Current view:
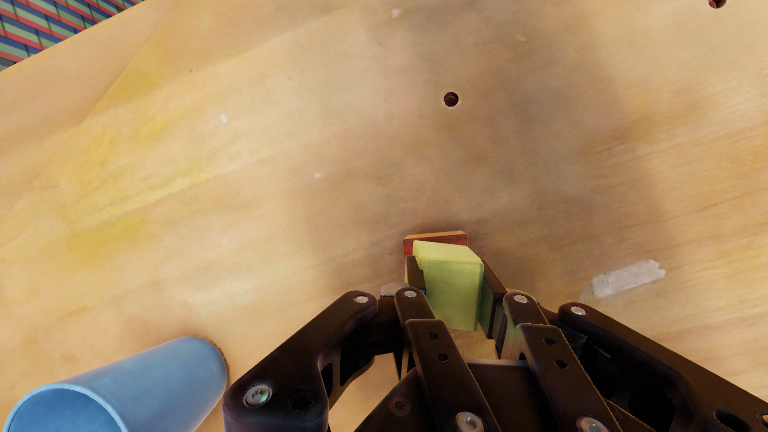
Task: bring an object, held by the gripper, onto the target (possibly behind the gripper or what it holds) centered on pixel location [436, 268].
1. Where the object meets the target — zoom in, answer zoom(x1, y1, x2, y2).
zoom(380, 200, 500, 320)
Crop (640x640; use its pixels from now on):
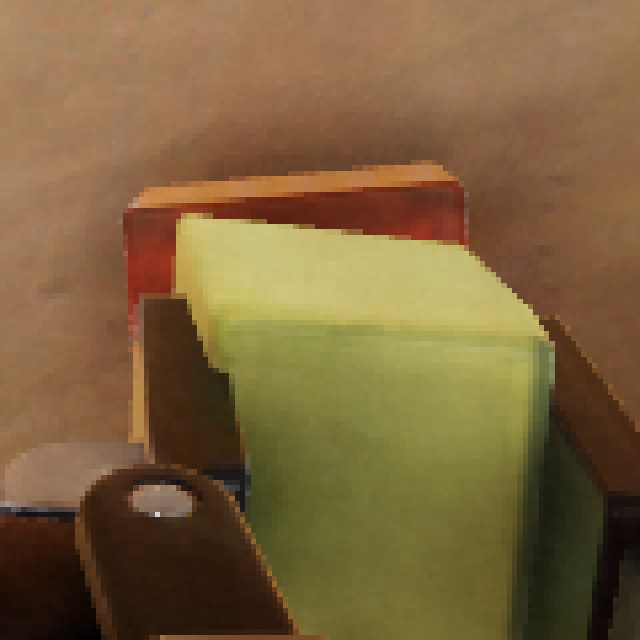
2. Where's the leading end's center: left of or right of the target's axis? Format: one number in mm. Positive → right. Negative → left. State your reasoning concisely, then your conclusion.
Leading end at (311, 378), target at (303, 366)
Gap along the axis ≈ 6.4 mm
Pushed straight on, it lands at (309, 367)
Its miss has a component of 5.2 px right
Scale that way ≈ 9.47 px/mm
Offset = 5.2 / 9.47 = 0.5 mm
Final answer: +0.5
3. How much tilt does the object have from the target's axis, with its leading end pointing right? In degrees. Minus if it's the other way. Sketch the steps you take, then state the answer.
Leading end at (311, 378)
20 mm back along its center line: (323, 462)
If it were straight, that would be at (318, 421)
The difference has a component of 6.1 px right
At about 11.09 px/mm, that's 6.1 / 11.09 = 0.6 mm
Its tail end leans asin(0.6 / 20) = 2° that way, so its leading end points left
Final answer: -2
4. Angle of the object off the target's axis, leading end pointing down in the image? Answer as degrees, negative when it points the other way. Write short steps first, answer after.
Leading end at (311, 378)
20 mm back along its center line: (323, 462)
If it were straight, that would be at (318, 421)
The difference has a component of 42.3 px down in the image
At about 10.87 px/mm, that's 42.3 / 10.87 = 3.9 mm
Its tail end leans asin(3.9 / 20) = 11° that way, so its leading end points up in the image
Final answer: -11
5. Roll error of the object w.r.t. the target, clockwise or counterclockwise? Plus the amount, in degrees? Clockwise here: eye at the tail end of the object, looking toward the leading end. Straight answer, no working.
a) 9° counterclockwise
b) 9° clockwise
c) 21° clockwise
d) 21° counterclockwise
b
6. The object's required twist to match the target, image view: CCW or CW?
CCW
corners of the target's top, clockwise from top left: (114, 208), (465, 178), (499, 528), (147, 548)
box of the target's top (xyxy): [114, 178, 499, 548]
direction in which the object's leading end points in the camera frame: [0.11, -0.21, 0.97]
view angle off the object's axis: 22°
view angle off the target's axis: 11°
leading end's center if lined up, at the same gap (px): (305, 377)
